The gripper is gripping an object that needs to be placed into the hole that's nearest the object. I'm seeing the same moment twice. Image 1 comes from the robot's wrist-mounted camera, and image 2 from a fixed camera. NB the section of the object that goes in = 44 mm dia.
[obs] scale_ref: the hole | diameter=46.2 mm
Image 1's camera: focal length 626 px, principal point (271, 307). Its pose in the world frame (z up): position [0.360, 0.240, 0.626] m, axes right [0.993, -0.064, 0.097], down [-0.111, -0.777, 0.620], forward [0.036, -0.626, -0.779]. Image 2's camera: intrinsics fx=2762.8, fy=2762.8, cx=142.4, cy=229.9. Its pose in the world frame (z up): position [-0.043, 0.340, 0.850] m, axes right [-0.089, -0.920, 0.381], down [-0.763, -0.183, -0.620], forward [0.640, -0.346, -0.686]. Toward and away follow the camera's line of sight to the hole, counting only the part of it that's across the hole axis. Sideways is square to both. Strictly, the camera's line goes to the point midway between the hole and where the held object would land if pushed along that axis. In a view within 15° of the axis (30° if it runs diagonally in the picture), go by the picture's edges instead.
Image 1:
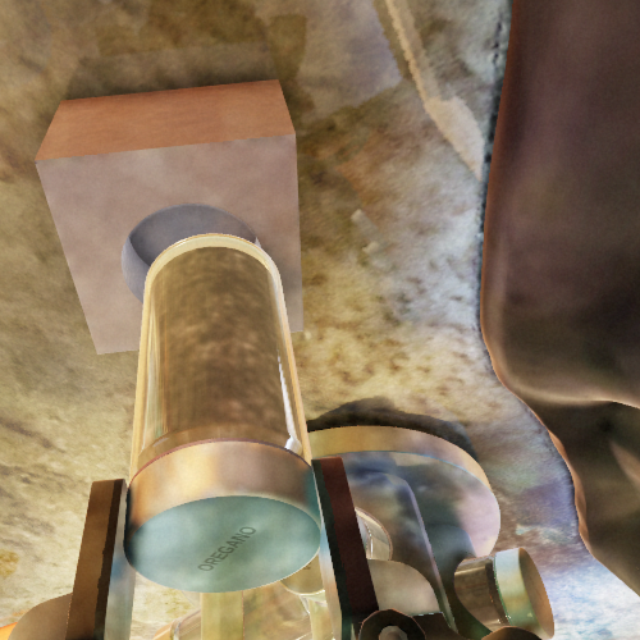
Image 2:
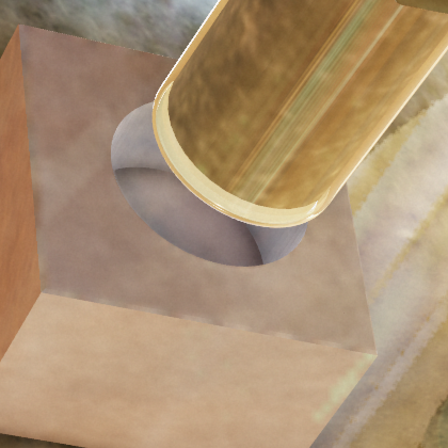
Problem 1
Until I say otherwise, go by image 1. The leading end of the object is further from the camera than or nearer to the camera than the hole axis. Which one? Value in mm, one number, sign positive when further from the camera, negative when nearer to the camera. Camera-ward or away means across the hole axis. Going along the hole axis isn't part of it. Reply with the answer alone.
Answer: 5
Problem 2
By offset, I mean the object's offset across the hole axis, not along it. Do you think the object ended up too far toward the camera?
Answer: No
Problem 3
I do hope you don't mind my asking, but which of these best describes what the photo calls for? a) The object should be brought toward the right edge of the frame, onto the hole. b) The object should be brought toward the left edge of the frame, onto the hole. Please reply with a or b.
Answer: b
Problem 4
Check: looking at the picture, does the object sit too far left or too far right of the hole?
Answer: Too far right
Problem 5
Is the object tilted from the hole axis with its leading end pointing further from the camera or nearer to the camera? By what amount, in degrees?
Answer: nearer, 2.9°
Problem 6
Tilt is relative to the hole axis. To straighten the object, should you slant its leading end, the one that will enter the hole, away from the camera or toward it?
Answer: away
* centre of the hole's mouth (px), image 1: (193, 265)
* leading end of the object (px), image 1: (213, 284)
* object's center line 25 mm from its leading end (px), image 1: (216, 337)
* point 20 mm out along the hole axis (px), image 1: (193, 303)
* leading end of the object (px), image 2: (239, 153)
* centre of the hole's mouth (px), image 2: (210, 181)
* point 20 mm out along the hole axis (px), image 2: (248, 120)
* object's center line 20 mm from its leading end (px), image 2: (281, 93)
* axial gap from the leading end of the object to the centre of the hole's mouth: 4 mm
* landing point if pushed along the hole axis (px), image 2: (231, 165)
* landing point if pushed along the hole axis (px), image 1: (213, 277)
